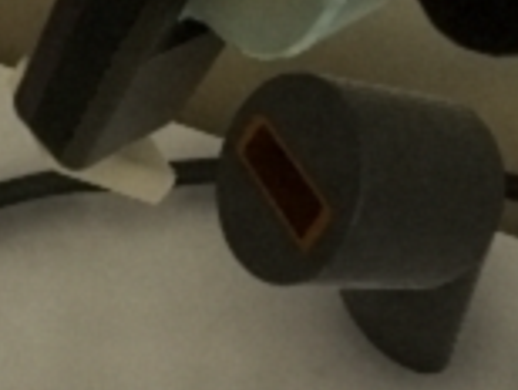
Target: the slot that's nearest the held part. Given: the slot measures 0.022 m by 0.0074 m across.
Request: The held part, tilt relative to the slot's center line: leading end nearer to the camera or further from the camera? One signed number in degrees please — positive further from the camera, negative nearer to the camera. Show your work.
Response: If it were straight, the held part would be seen about 58° from end-on
It's seen about 50° from end-on
Its tail end leans 58 - 50 = 8° nearer to the camera, so its leading end points further from the camera
Answer: 8
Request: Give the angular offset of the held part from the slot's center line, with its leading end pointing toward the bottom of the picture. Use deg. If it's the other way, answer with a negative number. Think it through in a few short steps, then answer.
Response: Leading end at [144, 148]
10 mm back along its center line: [90, 128]
If it were straight, that would be at [81, 141]
The difference has a component of 14.5 px toward the top of the picture
At about 7.53 px/mm, that's 14.5 / 7.53 = 1.9 mm
Its tail end leans asin(1.9 / 10) = 11° that way, so its leading end points toward the bottom of the picture
Answer: 11
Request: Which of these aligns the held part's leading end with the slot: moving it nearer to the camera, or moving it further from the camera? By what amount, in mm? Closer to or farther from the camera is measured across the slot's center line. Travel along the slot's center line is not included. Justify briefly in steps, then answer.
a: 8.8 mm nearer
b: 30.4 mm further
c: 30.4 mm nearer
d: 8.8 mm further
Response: Leading end at [144, 148], slot at [280, 178]
Gap along the axis ≈ 33.3 mm
Pushed straight in, it lands at [319, 168]
Its miss has a component of 37.1 px nearer to the camera
Scale that way ≈ 4.24 px/mm
Offset = 37.1 / 4.24 = 8.8 mm
Answer: d
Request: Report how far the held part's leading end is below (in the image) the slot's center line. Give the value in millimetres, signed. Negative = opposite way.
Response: -2.3
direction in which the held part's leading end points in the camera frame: [0.74, 0.23, 0.63]
